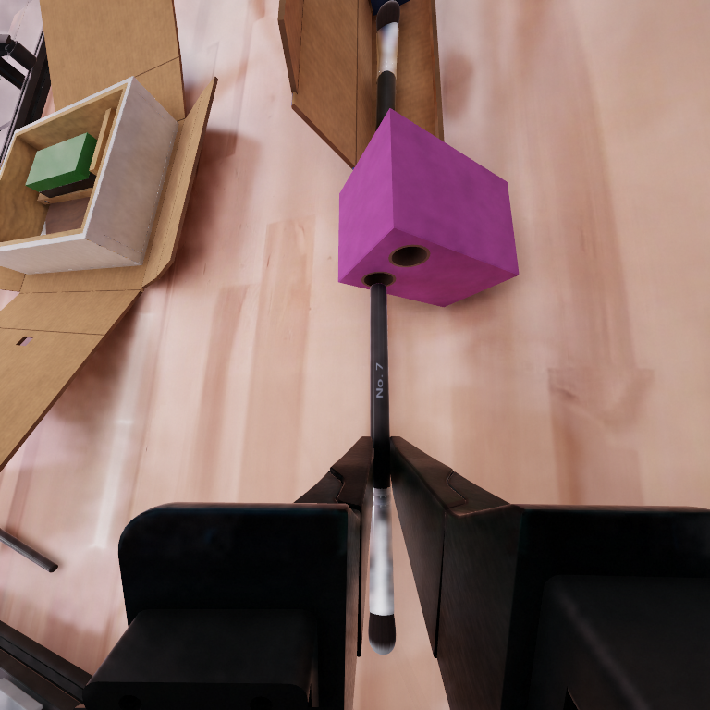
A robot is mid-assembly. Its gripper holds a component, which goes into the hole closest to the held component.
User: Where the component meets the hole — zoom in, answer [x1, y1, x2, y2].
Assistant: [320, 260, 420, 360]
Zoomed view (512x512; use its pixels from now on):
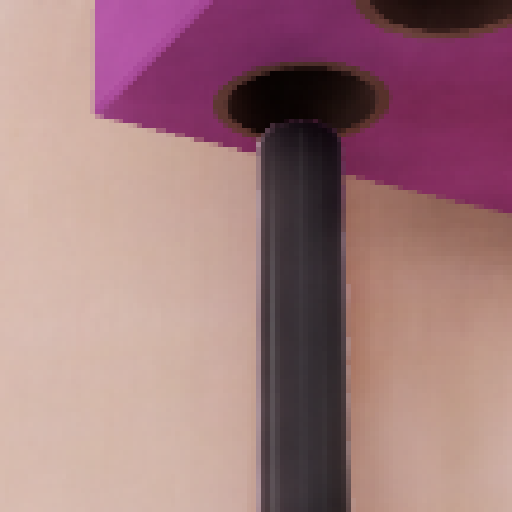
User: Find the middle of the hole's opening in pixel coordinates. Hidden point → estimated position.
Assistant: (301, 104)
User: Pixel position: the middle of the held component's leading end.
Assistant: (299, 125)
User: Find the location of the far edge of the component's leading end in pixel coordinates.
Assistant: (300, 141)
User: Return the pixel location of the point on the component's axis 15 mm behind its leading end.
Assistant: (301, 298)
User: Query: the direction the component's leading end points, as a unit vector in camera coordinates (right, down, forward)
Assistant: [0.00, -0.99, 0.16]
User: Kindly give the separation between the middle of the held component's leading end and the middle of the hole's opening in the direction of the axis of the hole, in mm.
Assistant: 3.4
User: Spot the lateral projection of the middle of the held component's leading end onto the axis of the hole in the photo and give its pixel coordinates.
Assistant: (302, 141)
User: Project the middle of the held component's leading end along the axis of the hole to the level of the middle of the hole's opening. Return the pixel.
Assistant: (299, 87)
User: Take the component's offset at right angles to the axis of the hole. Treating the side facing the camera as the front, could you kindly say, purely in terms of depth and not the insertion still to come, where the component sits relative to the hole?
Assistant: In front of it
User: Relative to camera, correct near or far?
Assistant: Far
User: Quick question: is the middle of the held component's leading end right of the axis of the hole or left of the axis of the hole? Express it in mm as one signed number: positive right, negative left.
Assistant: -0.2
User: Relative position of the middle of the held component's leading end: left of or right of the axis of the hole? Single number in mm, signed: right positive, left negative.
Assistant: -0.2
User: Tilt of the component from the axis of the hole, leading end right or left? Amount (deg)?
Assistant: 0°
